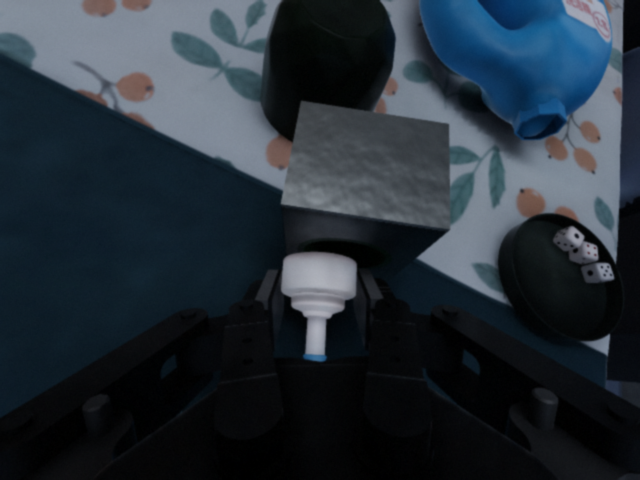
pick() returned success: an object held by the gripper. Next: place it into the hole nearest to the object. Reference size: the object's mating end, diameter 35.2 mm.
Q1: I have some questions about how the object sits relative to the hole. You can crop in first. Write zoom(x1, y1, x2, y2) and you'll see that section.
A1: zoom(210, 200, 420, 410)
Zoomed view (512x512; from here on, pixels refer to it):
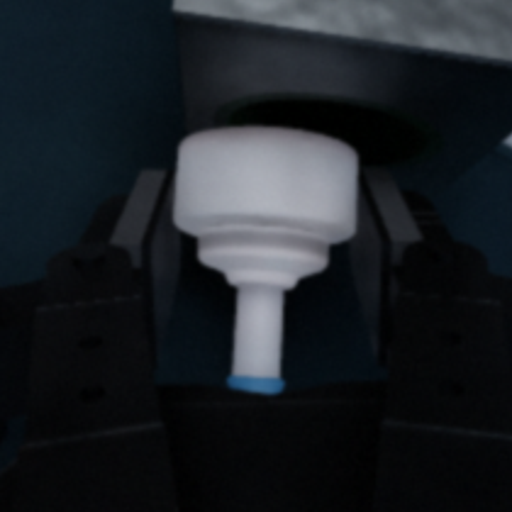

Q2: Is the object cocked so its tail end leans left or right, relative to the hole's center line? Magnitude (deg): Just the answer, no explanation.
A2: Right, 5°

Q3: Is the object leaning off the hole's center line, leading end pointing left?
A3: Yes

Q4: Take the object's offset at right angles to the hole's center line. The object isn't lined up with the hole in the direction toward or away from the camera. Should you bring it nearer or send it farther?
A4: Nearer

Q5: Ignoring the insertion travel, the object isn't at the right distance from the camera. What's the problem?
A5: It's too far from the camera.

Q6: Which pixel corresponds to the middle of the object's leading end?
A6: [268, 153]

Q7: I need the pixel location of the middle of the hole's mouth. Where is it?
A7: [326, 136]

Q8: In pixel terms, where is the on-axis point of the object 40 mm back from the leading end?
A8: [257, 367]

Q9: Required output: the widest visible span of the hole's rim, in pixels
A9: 201 px

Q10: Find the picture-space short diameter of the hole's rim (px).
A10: 63 px

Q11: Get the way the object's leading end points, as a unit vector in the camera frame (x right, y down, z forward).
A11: [0.05, -0.94, 0.34]

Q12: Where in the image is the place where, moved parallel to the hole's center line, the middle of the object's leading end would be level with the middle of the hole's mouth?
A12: [269, 143]

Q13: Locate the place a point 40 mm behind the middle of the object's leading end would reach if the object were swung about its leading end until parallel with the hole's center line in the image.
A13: [238, 365]
